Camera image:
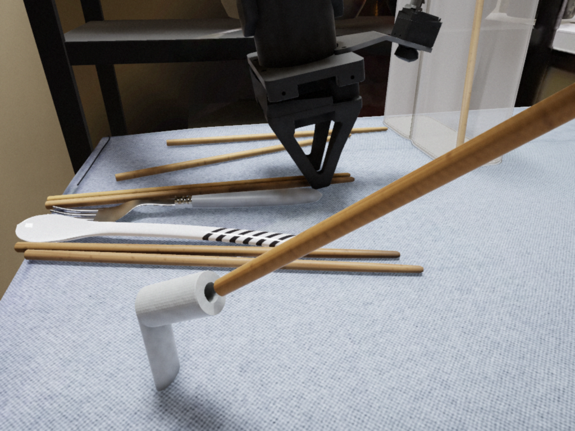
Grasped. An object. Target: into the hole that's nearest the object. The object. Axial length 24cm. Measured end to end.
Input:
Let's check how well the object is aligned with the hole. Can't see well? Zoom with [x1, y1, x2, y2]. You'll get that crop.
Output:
[200, 220, 300, 320]
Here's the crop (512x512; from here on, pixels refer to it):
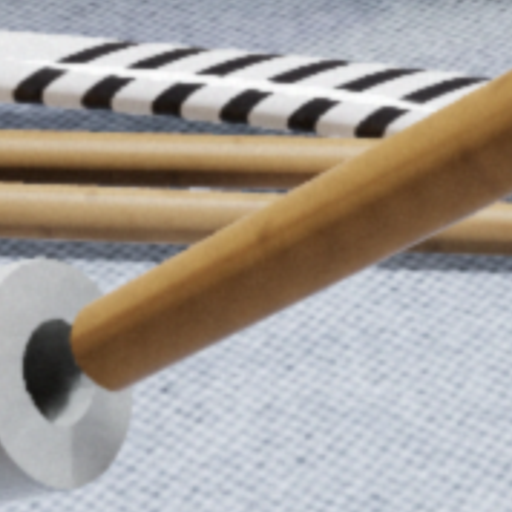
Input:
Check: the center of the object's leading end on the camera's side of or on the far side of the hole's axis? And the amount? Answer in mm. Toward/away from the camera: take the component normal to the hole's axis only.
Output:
Far side, 1 mm
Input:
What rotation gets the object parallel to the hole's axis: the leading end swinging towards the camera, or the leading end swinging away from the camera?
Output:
Towards
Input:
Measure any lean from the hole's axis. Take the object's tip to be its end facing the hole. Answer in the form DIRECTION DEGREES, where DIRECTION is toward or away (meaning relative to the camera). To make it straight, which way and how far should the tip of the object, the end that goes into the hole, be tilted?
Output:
toward 6
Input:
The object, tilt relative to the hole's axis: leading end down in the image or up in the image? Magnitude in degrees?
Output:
Down, 11°
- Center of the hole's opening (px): (59, 372)
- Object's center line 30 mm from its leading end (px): (421, 180)
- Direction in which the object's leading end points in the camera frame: [-0.74, 0.44, 0.52]
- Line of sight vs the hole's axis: 50°
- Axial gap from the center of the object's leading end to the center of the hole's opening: 4 mm
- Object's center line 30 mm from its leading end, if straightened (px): (476, 264)
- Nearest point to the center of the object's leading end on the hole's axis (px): (99, 363)
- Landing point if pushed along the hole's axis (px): (62, 358)
